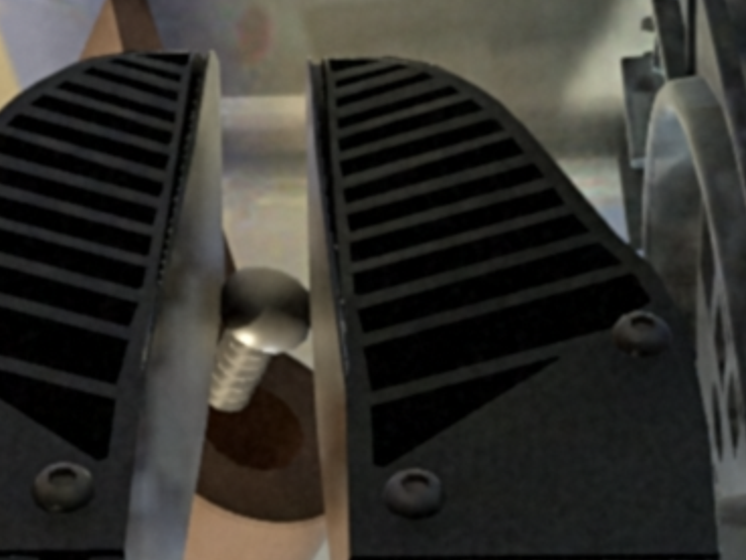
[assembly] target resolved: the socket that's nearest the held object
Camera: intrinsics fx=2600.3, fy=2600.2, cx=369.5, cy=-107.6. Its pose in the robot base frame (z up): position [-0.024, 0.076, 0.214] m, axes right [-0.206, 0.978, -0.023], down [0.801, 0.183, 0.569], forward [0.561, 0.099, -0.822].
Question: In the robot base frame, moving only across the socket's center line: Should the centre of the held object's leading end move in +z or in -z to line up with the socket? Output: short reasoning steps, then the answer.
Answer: Move right ≈ 3.5 mm, along [0.17, 0.94, 0.29]
Move away from the camera ≈ 1.8 mm, along [0.05, 0.29, -0.96]
z: 3.5 × 0.29 + 1.8 × -0.96 = -0.7 mm
Final answer: -z

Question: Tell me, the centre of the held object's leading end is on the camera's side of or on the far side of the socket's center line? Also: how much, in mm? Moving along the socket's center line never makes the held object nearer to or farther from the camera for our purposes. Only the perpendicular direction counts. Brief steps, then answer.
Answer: Leading end at [217, 403], socket at [251, 425]
Gap along the axis ≈ 2.1 mm
Pushed straight in, it lands at [209, 419]
Its miss has a component of 14.8 px towards the camera
Scale that way ≈ 8.17 px/mm
Offset = 14.8 / 8.17 = 1.8 mm
Final answer: 1.8 mm to the camera's side

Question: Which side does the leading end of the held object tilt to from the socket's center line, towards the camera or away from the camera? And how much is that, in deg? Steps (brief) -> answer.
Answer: Leading end at [217, 403]
10 mm back along its center line: [254, 331]
If it were straight, that would be at [259, 325]
The difference has a component of 6.4 px towards the camera
At about 8.08 px/mm, that's 6.4 / 8.08 = 0.8 mm
Its tail end leans asin(0.8 / 10) = 5° that way, so its leading end points away from the camera
Final answer: 5 degrees away

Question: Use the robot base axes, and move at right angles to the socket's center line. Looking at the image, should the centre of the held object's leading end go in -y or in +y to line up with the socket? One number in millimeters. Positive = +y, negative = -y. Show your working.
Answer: Move right ≈ 3.5 mm, along [0.17, 0.94, 0.29]
Move away from the camera ≈ 1.8 mm, along [0.05, 0.29, -0.96]
y: 3.5 × 0.94 + 1.8 × 0.29 = 3.8 mm
Final answer: 3.8

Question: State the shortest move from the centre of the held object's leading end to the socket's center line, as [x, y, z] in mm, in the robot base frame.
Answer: [0.7, 3.8, -0.7]

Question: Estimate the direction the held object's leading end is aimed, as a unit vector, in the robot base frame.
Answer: [0.99, -0.15, -0.07]

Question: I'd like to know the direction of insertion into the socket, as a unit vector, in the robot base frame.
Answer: [0.98, -0.18, 0.00]

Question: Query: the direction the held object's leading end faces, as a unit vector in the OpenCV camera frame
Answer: [-0.35, 0.72, 0.60]

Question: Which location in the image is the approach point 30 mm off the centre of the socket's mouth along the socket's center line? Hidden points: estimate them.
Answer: [382, 185]

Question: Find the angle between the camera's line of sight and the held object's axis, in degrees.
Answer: 42

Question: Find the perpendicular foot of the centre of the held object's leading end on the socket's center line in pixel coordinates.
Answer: [259, 409]
